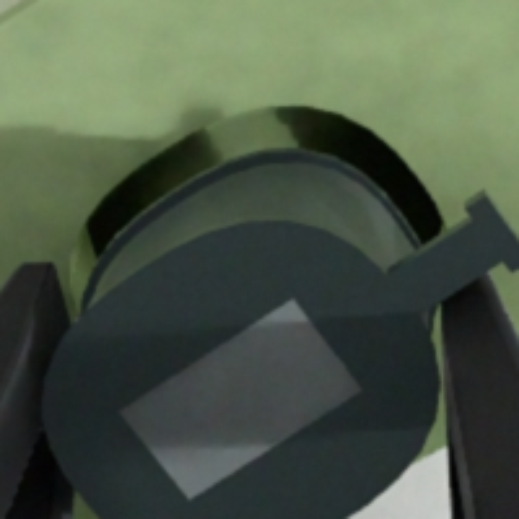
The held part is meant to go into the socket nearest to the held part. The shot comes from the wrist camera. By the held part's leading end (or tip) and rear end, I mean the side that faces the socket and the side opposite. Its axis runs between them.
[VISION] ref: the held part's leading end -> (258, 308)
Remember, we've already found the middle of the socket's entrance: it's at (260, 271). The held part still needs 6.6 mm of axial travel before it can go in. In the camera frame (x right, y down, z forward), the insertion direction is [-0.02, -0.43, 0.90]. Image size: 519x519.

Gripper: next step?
Tilt the held part's rear end 3 degrees to the right and 9 degrees away from the viewer, pivoting on its leading end. Then guide it straight in.
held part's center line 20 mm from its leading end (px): (240, 399)
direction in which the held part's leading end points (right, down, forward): [0.01, -0.28, 0.96]
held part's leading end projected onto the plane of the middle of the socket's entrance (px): (261, 273)
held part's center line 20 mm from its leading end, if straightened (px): (248, 432)
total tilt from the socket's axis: 9 degrees
